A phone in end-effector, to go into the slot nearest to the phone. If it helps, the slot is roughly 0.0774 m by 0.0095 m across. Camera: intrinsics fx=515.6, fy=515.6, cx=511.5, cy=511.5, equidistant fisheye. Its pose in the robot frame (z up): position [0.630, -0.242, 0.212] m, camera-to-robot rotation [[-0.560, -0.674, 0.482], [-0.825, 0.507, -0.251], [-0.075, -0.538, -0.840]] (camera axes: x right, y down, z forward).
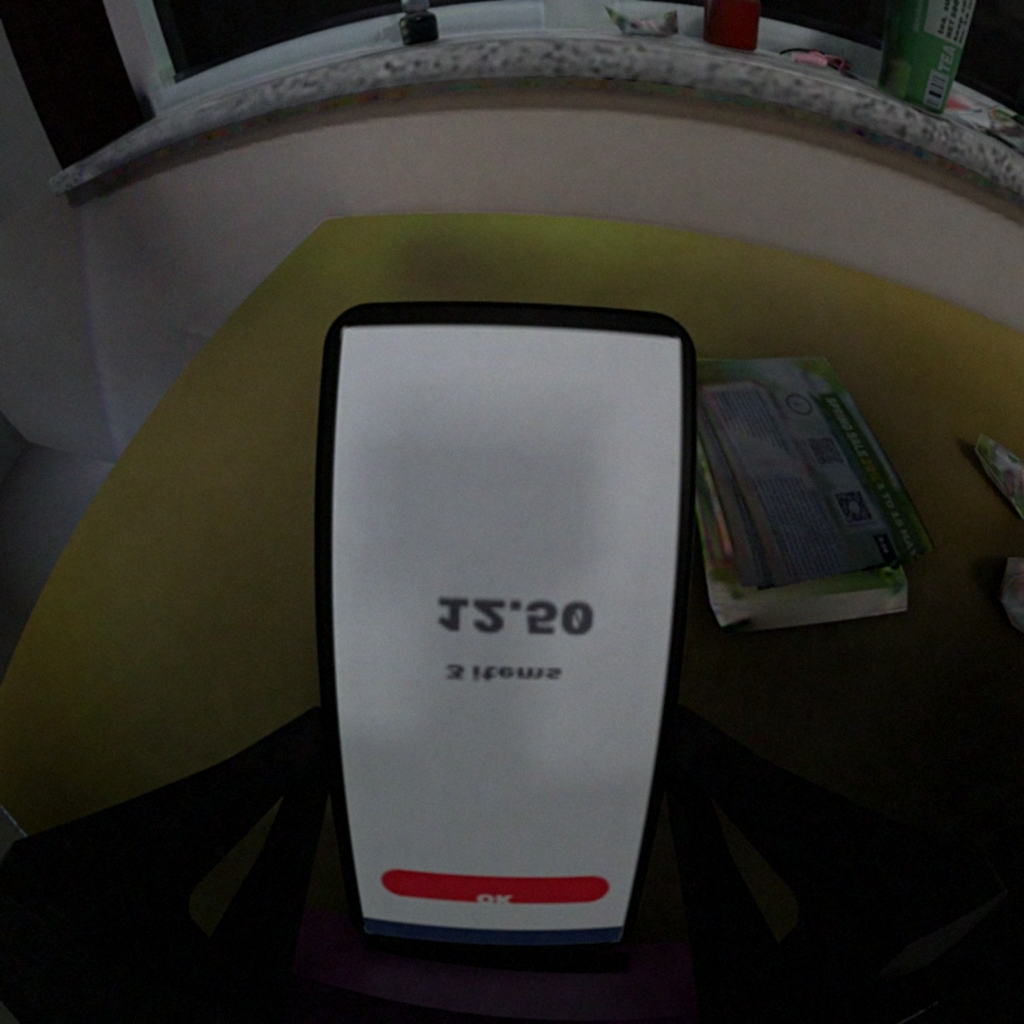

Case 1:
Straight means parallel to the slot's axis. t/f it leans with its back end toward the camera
true
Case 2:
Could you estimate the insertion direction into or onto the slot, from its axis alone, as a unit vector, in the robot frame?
[-0.71, 0.56, -0.42]
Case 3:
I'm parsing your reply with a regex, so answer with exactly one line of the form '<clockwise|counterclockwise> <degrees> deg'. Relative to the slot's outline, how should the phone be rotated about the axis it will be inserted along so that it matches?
clockwise 6.2 deg
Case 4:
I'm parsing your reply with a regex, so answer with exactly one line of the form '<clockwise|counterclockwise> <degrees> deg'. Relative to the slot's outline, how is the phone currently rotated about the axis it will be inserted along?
counterclockwise 6.2 deg
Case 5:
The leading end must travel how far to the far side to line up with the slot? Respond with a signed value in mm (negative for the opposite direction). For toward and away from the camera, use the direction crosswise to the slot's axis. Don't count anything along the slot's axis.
-0.2
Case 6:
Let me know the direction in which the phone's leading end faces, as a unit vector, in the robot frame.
[-0.63, 0.52, -0.57]
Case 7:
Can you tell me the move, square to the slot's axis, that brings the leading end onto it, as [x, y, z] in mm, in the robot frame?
[-0.2, -0.2, 0.2]
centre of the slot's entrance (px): (492, 958)
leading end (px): (491, 946)
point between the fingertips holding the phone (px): (497, 733)
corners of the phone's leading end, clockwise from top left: (374, 925), (610, 933), (615, 953), (368, 944)
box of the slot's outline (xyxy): [354, 927, 633, 972]
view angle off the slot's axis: 47.7 degrees
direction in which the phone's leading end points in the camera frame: [-0.03, 1.00, 0.04]
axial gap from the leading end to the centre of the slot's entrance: 4.8 mm
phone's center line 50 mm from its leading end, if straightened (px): (495, 796)
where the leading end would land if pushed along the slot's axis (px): (491, 957)
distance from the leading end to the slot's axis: 0.3 mm
